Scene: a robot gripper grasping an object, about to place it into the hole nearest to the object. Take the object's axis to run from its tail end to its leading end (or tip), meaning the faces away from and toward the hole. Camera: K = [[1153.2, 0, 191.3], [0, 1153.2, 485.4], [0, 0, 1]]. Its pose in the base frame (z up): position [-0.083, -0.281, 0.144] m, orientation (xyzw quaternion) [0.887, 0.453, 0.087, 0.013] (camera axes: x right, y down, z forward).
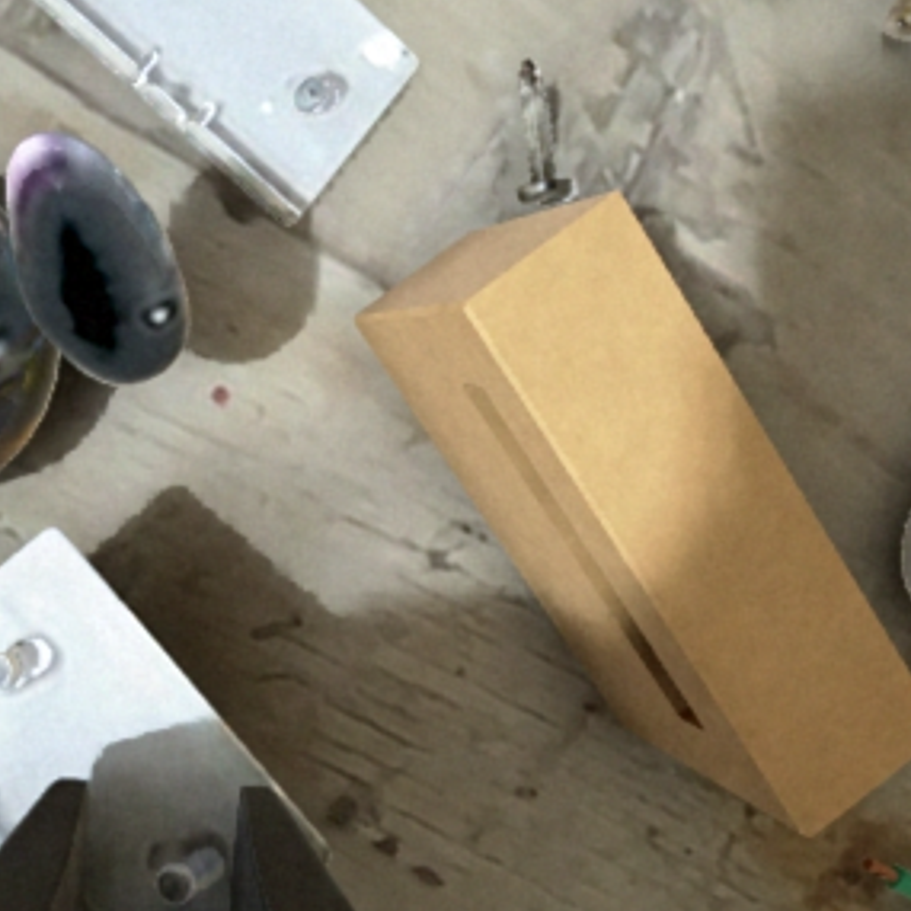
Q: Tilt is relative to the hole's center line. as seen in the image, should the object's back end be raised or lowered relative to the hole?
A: it should be raised.
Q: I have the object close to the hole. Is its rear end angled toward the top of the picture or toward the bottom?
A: Bottom
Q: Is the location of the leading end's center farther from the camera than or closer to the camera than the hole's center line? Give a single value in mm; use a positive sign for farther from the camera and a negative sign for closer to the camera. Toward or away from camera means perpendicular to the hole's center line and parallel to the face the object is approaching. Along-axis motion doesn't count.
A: -10
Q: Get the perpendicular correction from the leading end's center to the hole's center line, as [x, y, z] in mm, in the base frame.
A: [16.8, 0.0, -4.6]
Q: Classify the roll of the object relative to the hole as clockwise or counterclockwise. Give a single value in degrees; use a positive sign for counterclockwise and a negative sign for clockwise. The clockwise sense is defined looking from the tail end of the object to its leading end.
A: 18.9
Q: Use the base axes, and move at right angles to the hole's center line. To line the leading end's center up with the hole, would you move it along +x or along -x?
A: +x
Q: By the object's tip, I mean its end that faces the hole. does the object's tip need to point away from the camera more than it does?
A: no
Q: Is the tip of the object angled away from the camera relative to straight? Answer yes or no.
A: yes
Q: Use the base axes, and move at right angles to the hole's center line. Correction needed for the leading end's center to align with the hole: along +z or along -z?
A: -z
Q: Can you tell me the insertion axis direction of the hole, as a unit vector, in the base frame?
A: [0.00, 1.00, 0.00]
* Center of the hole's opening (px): (586, 560)
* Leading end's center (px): (192, 685)
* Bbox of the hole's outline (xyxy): [461, 384, 708, 734]
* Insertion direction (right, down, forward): [0.81, -0.59, 0.06]
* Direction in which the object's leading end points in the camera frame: [0.76, -0.63, 0.17]
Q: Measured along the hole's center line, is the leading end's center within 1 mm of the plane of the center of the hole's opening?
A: No
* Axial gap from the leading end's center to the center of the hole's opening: 42 mm
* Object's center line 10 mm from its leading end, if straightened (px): (111, 745)
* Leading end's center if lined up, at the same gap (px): (276, 794)
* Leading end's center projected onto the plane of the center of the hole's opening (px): (523, 439)
